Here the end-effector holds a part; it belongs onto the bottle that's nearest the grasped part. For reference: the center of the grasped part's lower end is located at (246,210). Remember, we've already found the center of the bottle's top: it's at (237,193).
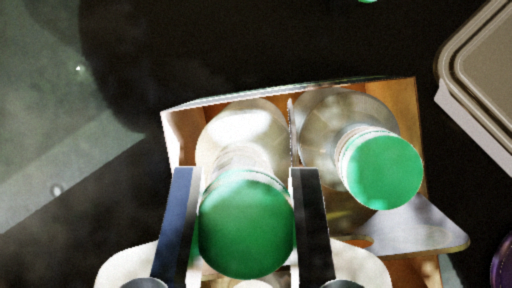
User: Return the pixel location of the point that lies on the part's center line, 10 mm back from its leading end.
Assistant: (245,222)
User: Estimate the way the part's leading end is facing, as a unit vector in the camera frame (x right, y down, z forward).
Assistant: [0.00, -0.15, 0.99]
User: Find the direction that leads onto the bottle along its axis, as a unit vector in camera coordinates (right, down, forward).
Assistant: [0.02, -0.16, 0.99]
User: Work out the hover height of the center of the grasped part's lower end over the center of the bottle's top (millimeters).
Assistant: 28.3
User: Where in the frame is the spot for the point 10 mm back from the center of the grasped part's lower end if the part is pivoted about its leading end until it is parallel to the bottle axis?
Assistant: (244,222)
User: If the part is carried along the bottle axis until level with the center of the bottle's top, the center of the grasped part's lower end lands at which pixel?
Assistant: (250,185)
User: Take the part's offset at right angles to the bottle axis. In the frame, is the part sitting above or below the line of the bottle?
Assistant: Above
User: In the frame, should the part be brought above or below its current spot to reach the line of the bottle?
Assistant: Below
